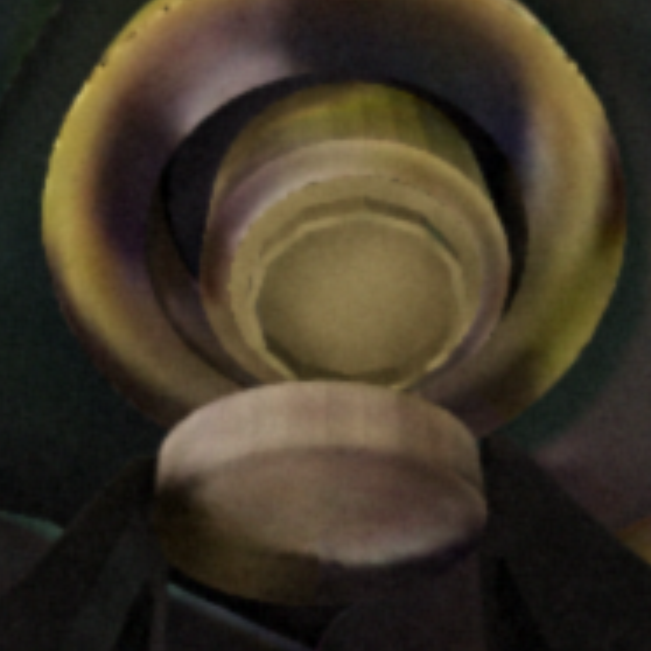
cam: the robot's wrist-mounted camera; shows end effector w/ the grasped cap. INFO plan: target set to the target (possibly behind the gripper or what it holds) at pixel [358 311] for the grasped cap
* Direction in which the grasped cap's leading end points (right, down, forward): [-0.02, -0.68, 0.74]
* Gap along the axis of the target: 35 mm
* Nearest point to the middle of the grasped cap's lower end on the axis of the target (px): (371, 465)
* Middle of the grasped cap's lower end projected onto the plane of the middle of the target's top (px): (315, 322)
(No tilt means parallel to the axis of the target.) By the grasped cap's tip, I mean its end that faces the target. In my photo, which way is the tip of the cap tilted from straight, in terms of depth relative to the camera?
Toward the camera
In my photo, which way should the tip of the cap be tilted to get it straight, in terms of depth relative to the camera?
Away from the camera
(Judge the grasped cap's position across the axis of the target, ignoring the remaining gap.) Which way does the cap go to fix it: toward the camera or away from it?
Toward the camera, 2 mm.
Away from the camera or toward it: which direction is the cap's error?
Away from the camera.
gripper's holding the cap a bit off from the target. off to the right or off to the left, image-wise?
to the left
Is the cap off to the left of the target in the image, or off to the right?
It's off to the left.
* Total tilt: 15 degrees
